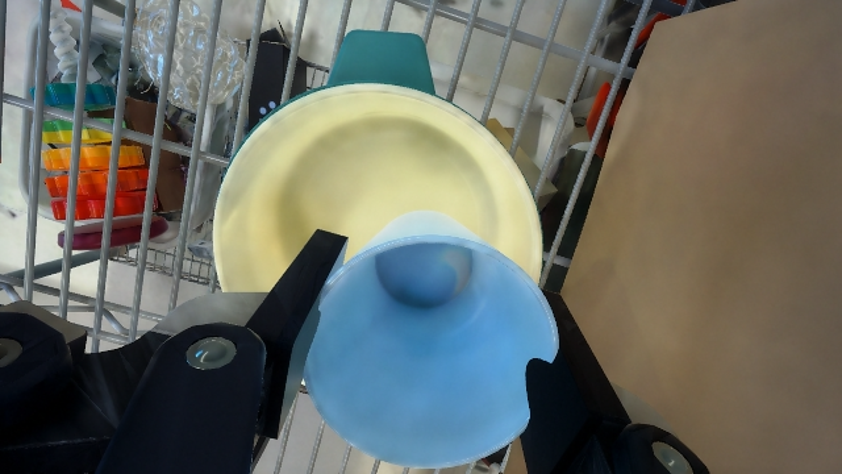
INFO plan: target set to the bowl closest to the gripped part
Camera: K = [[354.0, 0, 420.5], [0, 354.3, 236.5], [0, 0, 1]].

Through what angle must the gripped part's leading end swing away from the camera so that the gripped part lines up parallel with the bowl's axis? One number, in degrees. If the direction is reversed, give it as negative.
0
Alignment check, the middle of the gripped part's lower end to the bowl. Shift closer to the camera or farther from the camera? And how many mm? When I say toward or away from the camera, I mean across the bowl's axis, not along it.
farther, 3 mm
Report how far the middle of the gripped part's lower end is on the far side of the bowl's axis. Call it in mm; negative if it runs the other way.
-3
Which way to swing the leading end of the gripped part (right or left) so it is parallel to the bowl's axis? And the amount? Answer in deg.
0°
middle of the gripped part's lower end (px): [424, 260]
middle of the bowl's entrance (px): [378, 260]
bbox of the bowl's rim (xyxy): [219, 93, 535, 398]
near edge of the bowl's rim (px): [404, 92]
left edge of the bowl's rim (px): [217, 233]
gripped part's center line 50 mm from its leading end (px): [427, 322]
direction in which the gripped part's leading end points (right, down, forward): [-0.01, -0.22, 0.97]
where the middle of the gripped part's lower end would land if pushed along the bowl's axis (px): [423, 259]
